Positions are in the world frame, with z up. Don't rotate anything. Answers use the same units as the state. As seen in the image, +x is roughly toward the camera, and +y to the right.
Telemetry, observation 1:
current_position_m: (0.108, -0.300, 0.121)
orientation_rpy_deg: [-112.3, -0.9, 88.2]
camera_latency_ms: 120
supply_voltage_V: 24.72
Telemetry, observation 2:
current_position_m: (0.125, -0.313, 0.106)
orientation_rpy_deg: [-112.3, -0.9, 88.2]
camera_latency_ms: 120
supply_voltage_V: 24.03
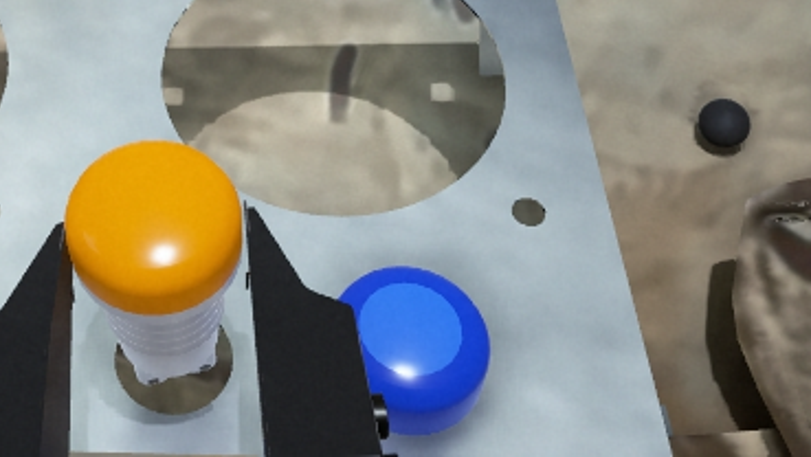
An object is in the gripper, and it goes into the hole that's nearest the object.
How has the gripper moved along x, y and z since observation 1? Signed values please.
(0.017, -0.013, -0.015)
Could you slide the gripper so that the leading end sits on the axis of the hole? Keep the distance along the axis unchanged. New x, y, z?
(0.125, -0.313, 0.106)
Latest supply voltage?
24.03 V
